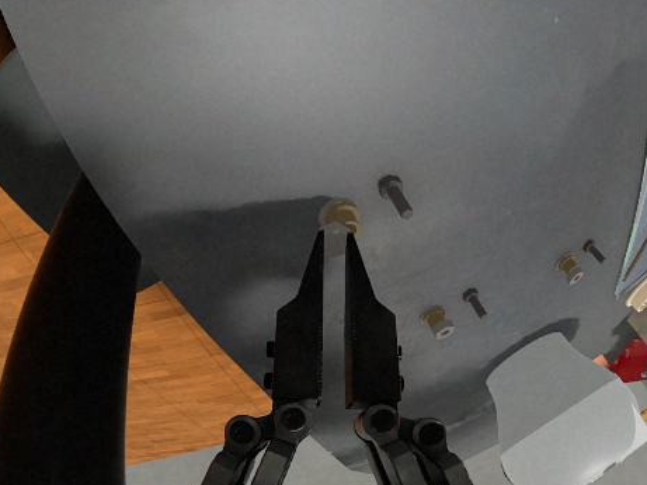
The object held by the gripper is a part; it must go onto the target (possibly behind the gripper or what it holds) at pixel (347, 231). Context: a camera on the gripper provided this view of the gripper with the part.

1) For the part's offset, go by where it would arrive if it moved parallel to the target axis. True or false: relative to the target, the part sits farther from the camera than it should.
False
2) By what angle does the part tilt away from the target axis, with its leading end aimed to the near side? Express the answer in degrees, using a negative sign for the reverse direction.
-8
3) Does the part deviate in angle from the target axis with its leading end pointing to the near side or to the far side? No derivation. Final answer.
Far side
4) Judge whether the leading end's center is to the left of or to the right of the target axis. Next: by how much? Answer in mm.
5.1 mm left
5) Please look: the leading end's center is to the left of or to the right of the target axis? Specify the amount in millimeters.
5.1 mm left
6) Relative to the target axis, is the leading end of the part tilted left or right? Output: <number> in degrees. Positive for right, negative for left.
11
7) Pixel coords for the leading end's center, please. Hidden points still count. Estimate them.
(334, 235)
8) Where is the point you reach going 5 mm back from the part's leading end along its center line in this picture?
(334, 244)
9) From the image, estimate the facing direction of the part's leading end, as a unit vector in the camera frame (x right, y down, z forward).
[-0.04, -0.48, 0.88]
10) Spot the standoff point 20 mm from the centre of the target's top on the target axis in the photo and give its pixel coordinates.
(363, 269)
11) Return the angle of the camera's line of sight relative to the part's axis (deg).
38
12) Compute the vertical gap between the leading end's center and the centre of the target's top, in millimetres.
2.9
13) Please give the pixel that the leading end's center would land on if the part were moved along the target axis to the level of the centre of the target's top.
(332, 230)
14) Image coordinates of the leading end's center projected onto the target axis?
(349, 236)
